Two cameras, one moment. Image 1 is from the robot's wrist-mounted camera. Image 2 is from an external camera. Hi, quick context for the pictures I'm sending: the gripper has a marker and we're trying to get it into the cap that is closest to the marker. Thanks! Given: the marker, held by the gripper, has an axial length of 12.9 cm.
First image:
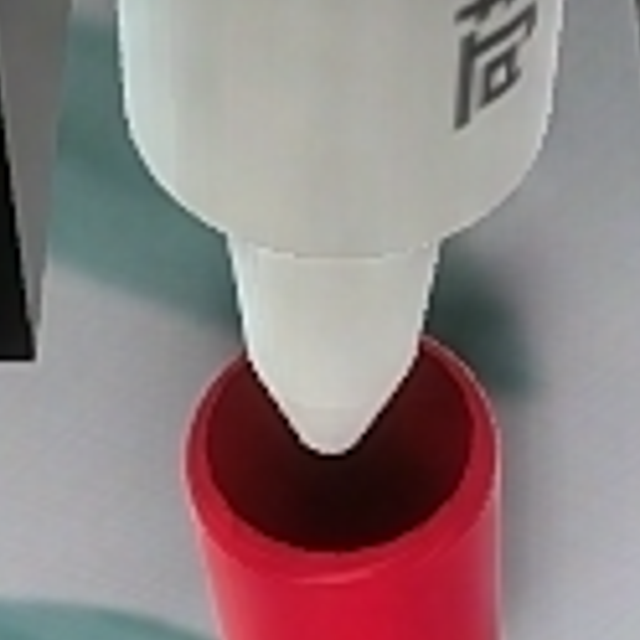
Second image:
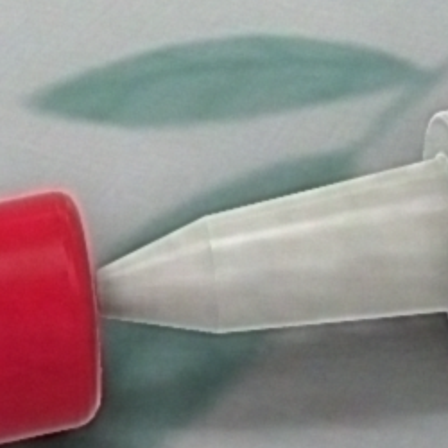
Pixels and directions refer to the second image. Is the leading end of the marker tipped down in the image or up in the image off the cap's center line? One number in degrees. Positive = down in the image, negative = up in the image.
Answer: -2

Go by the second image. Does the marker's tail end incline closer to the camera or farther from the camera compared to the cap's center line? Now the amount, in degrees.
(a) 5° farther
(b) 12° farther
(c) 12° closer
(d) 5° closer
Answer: d

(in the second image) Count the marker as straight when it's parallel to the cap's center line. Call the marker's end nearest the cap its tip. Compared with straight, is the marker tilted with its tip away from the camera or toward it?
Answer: It's tilted with its tip away from the camera.

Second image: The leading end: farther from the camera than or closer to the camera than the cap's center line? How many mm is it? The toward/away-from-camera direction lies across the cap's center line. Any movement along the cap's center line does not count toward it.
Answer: 0.2 mm farther
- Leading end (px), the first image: (330, 428)
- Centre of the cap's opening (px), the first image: (339, 435)
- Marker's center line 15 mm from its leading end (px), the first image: (334, 248)
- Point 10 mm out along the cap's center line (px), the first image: (325, 314)
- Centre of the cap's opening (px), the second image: (85, 301)
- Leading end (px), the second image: (95, 294)
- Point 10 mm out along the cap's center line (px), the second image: (227, 272)
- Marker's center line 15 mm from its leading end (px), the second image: (307, 257)
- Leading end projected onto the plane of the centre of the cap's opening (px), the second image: (84, 296)
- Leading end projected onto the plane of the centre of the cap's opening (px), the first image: (331, 437)
